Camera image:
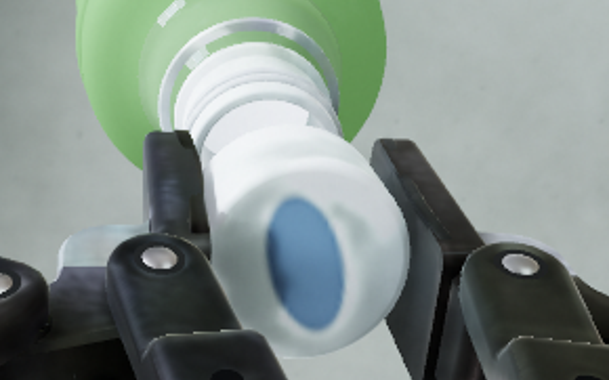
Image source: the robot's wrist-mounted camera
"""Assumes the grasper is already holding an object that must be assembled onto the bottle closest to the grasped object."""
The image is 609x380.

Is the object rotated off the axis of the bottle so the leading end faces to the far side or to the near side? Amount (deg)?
7° to the far side

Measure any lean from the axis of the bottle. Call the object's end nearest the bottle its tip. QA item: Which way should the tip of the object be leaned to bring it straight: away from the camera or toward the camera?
The tip should be leaned 7° toward the camera.

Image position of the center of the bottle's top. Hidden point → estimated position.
(266, 162)

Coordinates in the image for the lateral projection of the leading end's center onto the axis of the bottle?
(285, 221)

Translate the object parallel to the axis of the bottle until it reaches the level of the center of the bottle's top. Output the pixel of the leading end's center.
(266, 161)

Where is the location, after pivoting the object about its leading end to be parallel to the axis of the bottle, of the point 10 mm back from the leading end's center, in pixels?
(295, 253)

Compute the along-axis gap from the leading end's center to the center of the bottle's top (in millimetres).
21

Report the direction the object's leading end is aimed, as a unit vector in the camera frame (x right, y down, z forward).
[-0.10, -0.32, 0.94]

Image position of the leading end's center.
(284, 220)

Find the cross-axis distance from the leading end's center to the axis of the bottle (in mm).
0
